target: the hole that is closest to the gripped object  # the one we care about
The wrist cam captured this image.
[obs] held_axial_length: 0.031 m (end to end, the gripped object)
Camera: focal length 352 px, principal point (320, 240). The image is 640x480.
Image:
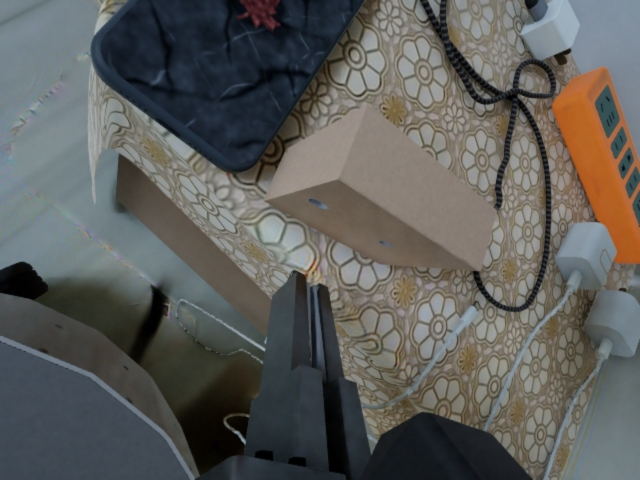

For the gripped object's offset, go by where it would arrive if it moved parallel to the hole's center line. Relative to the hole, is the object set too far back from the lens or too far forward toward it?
Too far back from the lens, 5.1 mm.
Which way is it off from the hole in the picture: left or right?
Right
